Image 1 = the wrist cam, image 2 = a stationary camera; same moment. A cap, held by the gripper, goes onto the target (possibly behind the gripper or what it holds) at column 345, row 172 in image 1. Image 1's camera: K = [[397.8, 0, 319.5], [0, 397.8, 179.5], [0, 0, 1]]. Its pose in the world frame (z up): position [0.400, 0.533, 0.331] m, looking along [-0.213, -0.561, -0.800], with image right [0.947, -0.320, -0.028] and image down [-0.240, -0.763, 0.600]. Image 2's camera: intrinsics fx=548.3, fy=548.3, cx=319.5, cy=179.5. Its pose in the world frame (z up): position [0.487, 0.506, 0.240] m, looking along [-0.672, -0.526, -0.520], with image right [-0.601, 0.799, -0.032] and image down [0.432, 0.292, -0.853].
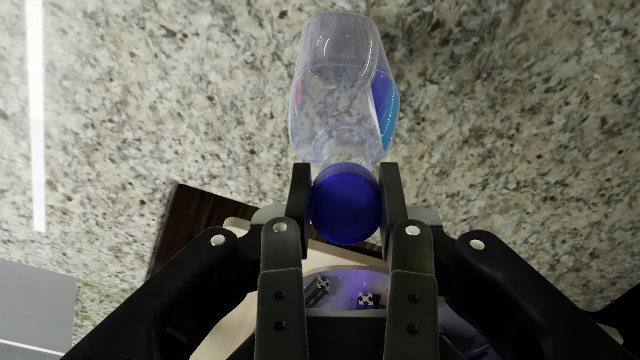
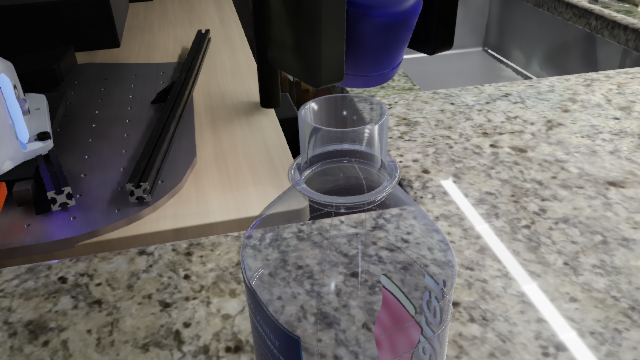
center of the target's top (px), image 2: [343, 111]
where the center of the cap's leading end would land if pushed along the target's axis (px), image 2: [343, 110]
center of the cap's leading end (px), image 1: [345, 195]
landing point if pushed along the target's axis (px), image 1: [344, 172]
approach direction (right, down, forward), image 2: [0.03, 0.85, 0.52]
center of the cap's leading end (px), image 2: [343, 49]
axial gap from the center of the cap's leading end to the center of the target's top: 17 mm
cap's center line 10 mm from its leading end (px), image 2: [352, 17]
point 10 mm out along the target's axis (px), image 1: [345, 185]
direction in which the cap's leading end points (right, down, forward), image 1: [0.05, -0.24, 0.97]
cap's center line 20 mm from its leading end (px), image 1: [346, 210]
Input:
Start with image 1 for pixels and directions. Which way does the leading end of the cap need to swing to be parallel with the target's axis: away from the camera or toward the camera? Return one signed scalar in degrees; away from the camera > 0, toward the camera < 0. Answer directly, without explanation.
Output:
-23
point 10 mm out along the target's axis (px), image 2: [342, 77]
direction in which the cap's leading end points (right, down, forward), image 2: [-0.21, 0.63, 0.74]
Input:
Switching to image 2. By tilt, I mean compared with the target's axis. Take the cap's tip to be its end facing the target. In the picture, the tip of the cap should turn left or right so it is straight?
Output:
right
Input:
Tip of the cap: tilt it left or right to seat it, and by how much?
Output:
Right by 14°
